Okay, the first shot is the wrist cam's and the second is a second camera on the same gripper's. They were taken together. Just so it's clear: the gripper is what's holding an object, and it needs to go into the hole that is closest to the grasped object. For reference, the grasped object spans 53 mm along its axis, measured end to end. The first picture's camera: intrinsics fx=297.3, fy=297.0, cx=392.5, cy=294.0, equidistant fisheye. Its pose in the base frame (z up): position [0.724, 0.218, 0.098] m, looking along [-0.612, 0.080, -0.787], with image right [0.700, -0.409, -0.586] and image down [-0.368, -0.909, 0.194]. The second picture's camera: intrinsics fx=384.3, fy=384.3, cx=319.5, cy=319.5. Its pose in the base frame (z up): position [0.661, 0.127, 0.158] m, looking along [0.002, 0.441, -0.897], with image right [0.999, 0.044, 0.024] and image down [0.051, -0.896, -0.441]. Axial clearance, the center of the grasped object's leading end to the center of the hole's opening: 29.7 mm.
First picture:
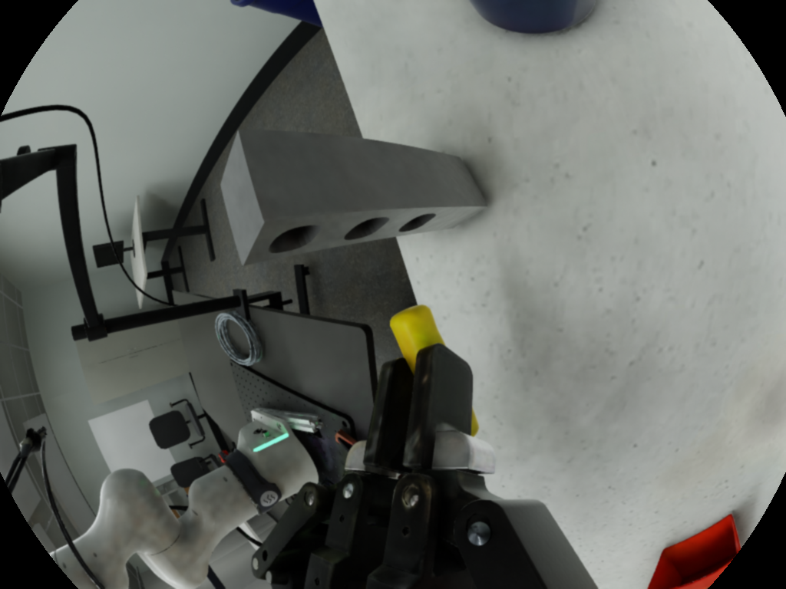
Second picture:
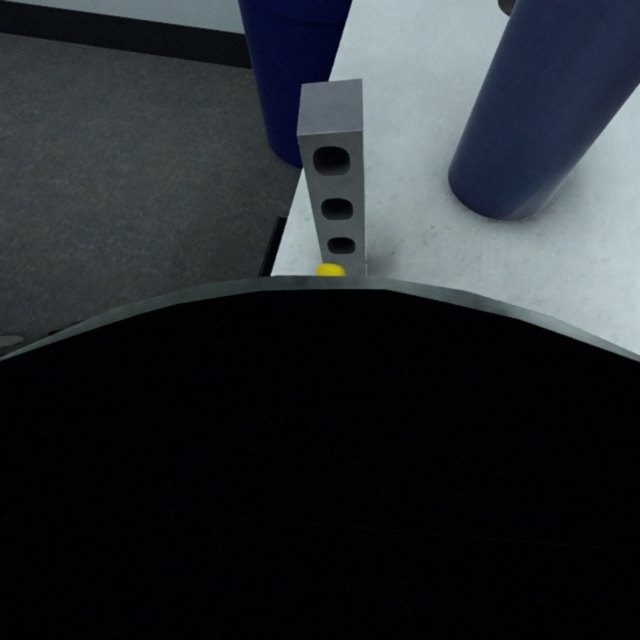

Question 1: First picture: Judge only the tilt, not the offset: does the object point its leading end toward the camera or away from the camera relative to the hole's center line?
Toward

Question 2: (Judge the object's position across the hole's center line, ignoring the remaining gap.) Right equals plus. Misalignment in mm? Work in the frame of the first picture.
0.9 mm

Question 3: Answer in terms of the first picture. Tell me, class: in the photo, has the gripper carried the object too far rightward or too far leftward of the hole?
It has carried it too far rightward.

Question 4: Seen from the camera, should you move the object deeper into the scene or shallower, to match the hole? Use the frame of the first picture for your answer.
Shallower

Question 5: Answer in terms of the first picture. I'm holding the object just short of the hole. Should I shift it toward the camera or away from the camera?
I should shift it toward the camera.
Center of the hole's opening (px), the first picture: (366, 228)
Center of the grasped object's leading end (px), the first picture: (406, 309)
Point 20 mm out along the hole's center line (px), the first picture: (391, 282)
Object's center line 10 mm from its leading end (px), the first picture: (418, 336)
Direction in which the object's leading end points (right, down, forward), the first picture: [-0.41, -0.91, 0.00]
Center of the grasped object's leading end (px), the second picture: (331, 268)
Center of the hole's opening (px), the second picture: (337, 210)
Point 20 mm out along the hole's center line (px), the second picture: (335, 245)
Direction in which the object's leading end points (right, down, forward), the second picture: [0.10, -0.92, 0.38]
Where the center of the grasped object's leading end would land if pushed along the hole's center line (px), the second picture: (333, 214)
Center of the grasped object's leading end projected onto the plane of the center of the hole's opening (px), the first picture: (370, 230)

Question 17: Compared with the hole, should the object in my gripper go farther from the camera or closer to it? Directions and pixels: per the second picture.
It should go closer to the camera.

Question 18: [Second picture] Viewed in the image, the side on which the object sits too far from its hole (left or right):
Left

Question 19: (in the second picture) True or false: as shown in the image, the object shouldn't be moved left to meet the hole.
True
